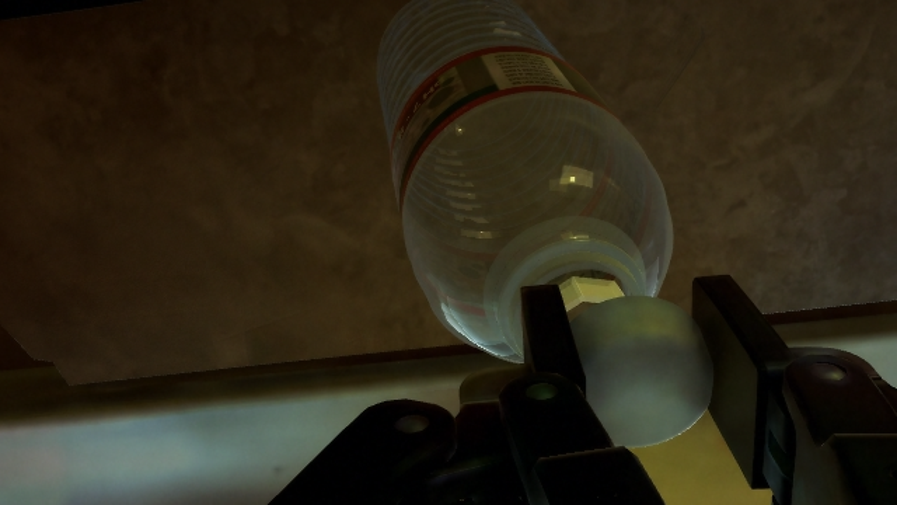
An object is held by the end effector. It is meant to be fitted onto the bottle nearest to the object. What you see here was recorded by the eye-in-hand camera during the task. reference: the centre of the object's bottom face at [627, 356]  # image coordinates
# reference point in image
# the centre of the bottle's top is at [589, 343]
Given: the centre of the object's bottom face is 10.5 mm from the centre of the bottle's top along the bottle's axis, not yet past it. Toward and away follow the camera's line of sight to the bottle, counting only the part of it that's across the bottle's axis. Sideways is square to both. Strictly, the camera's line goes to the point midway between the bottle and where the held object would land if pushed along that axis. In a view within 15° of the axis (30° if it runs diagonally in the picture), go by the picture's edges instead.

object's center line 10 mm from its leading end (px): [637, 391]
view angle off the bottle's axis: 38°
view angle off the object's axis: 39°
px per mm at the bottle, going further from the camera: 4.1
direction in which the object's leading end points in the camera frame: [-0.01, -0.52, 0.85]
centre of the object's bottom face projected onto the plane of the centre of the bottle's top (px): [611, 326]
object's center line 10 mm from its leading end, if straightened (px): [644, 389]

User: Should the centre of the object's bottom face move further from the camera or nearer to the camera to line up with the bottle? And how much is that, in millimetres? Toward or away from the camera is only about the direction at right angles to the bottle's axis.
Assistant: 1 mm further

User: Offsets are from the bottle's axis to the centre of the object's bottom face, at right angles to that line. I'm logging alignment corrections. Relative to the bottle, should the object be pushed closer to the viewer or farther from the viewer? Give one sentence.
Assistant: It should be pushed farther from the viewer.

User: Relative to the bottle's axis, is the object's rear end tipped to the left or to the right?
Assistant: left

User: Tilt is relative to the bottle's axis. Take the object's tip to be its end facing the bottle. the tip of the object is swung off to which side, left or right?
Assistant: right
